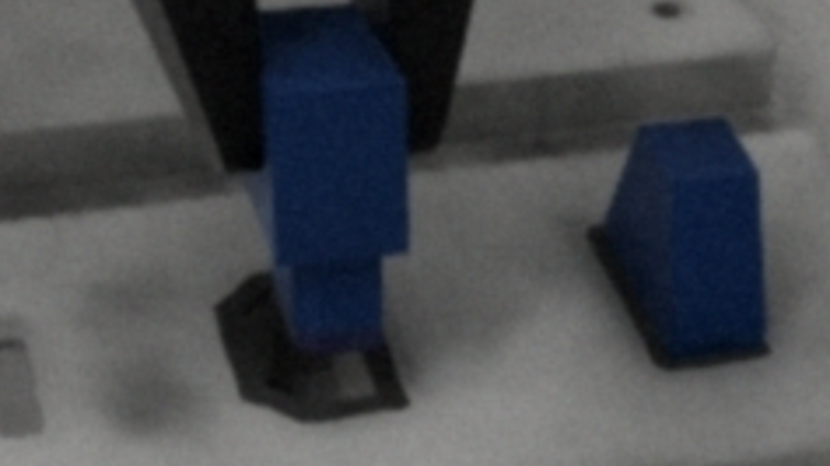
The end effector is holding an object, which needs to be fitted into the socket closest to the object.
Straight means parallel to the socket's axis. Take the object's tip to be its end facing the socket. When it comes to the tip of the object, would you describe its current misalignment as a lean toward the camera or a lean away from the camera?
Toward
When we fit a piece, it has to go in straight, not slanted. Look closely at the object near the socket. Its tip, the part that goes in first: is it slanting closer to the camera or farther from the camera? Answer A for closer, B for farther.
A
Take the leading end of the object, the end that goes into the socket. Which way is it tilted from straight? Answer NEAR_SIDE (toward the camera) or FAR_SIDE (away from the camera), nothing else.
NEAR_SIDE
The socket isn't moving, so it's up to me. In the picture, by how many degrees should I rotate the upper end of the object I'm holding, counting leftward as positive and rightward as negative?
-2°
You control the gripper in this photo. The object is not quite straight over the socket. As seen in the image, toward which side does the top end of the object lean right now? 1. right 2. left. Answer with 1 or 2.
2
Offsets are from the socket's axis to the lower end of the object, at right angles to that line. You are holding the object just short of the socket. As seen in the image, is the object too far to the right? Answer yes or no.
Yes
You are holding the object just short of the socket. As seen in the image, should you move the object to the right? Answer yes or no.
No
